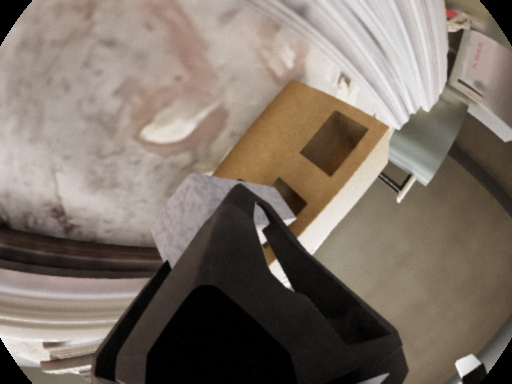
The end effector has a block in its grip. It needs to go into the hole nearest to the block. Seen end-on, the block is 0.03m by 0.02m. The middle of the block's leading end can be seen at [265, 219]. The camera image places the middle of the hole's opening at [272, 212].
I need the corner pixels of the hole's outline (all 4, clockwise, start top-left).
[279, 176], [307, 203], [265, 249], [242, 219]
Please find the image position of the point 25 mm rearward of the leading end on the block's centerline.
[238, 222]
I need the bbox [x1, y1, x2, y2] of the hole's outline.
[242, 176, 307, 249]
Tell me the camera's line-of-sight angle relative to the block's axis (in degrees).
27.7 degrees
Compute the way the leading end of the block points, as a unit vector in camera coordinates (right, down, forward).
[0.50, 0.05, 0.86]
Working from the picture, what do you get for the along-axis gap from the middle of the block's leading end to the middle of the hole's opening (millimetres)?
5 mm
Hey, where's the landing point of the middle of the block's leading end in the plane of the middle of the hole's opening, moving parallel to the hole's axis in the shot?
[270, 220]
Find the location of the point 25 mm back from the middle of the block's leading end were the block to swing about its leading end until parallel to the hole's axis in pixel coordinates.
[236, 211]
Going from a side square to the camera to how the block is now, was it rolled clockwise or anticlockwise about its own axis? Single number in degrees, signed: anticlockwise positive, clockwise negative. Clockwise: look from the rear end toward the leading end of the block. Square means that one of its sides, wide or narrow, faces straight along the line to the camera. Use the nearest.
28.0
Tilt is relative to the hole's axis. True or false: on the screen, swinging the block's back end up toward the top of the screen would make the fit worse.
False
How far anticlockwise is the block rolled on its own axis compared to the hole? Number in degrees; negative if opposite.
-11.7
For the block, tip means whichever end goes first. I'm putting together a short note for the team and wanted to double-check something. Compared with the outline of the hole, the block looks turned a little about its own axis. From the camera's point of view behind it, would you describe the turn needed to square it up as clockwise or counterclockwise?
Counterclockwise
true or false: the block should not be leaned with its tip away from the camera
true
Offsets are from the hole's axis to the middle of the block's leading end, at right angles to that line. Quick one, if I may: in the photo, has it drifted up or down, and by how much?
Down, 5 mm
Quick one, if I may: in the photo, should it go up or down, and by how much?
Up, 5 mm
